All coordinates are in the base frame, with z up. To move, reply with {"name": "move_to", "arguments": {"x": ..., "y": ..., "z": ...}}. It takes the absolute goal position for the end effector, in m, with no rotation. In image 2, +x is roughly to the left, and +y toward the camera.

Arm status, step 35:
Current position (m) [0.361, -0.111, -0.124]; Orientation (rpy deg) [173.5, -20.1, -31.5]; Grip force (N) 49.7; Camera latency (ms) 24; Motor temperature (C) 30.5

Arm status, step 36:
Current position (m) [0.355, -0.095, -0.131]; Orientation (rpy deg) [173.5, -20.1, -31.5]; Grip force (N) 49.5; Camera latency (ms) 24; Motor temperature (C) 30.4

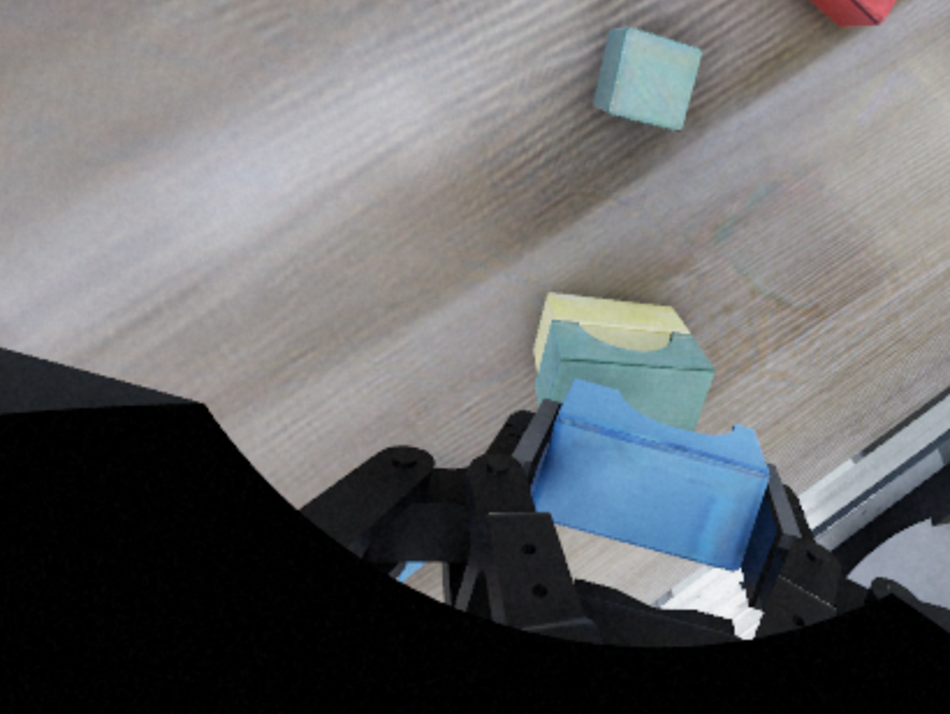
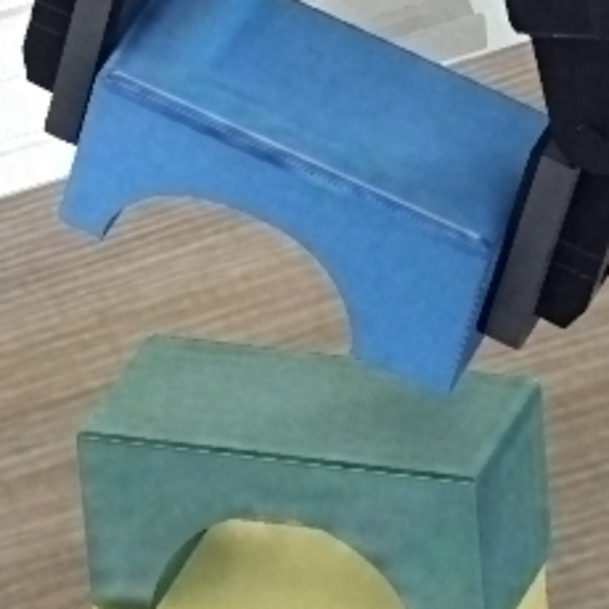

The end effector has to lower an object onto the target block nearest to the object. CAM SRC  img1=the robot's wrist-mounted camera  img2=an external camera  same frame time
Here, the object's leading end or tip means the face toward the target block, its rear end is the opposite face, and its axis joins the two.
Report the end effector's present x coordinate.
0.355
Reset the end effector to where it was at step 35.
{"name": "move_to", "arguments": {"x": 0.361, "y": -0.111, "z": -0.124}}
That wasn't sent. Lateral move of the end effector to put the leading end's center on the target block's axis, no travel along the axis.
{"name": "move_to", "arguments": {"x": 0.355, "y": -0.095, "z": -0.131}}
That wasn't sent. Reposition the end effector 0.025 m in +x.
{"name": "move_to", "arguments": {"x": 0.380, "y": -0.095, "z": -0.131}}
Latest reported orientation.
[173.5, -20.1, -31.5]
